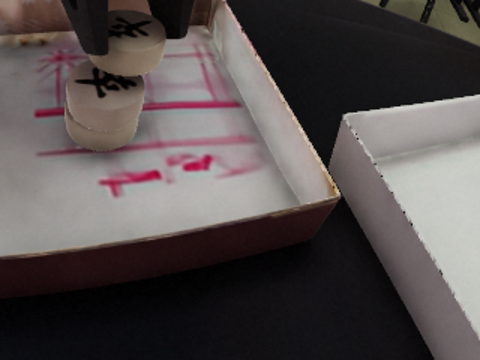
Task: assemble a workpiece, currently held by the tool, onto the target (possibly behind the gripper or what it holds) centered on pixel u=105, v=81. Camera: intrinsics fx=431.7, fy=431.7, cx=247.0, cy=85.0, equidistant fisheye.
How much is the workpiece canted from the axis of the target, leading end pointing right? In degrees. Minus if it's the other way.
-1
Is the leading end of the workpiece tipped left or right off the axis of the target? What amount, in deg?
1° left
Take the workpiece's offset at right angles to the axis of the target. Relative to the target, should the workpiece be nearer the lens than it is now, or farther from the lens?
Nearer
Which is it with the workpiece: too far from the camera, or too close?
Too far from the camera, 11.1 mm.
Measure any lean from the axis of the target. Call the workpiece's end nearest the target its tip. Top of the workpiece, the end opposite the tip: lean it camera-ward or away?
Camera-ward
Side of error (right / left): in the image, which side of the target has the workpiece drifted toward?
Right
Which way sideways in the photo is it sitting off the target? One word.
right
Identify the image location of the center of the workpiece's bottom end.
[125, 53]
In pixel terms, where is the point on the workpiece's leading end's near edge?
[124, 77]
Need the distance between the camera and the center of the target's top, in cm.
14.5 cm
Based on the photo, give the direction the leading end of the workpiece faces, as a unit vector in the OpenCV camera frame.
[-0.24, 0.77, 0.59]
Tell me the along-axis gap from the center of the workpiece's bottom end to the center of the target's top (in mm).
3.3
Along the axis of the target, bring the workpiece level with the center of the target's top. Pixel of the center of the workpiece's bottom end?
[124, 61]
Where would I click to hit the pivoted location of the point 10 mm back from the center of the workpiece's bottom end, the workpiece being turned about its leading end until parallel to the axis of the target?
[127, 30]
